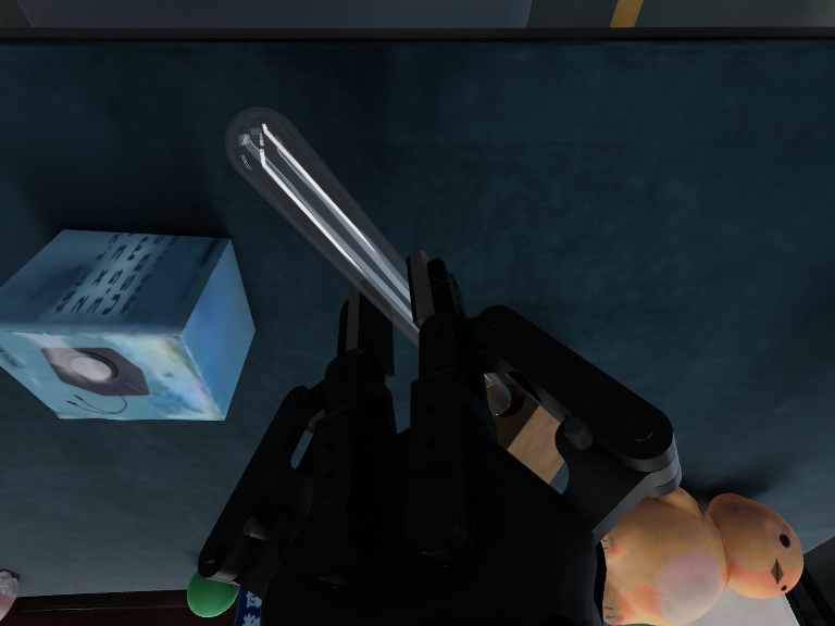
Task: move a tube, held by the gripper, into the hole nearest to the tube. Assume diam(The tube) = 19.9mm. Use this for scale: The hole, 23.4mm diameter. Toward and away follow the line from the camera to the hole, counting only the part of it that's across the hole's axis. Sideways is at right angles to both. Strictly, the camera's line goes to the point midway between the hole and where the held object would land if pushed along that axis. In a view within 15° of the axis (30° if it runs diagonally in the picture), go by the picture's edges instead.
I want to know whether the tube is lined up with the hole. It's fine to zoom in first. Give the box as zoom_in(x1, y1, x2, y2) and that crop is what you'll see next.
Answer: zoom_in(450, 360, 560, 470)
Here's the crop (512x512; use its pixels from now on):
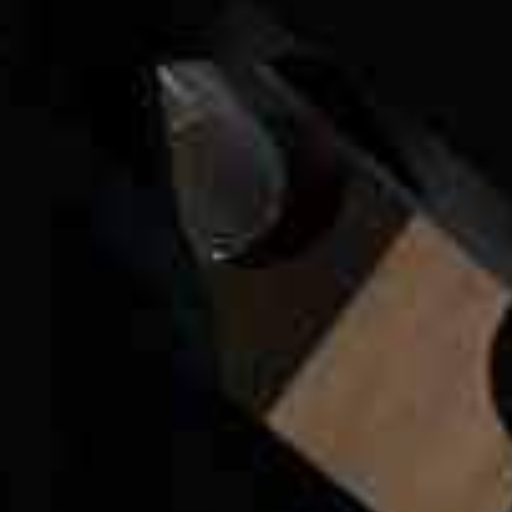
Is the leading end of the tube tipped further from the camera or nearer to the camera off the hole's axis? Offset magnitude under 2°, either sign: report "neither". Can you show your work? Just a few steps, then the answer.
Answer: If it were straight, the tube would be seen about 39° from end-on
It's seen about 28° from end-on
Its back end leans 39 - 28 = 11° nearer to the camera, so its leading end points further from the camera
Final answer: further
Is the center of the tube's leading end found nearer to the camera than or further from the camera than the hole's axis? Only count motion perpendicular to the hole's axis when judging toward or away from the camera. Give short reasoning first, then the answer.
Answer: Leading end at (209, 187), hole at (266, 188)
Gap along the axis ≈ 14.2 mm
Pushed straight in, it lands at (255, 239)
Its miss has a component of 31.7 px nearer to the camera
Scale that way ≈ 6.25 px/mm
Offset = 31.7 / 6.25 = 5.1 mm
Final answer: nearer
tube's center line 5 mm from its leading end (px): (196, 172)
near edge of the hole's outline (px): (316, 244)
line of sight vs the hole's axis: 38°
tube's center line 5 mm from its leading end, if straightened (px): (193, 167)
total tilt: 10°
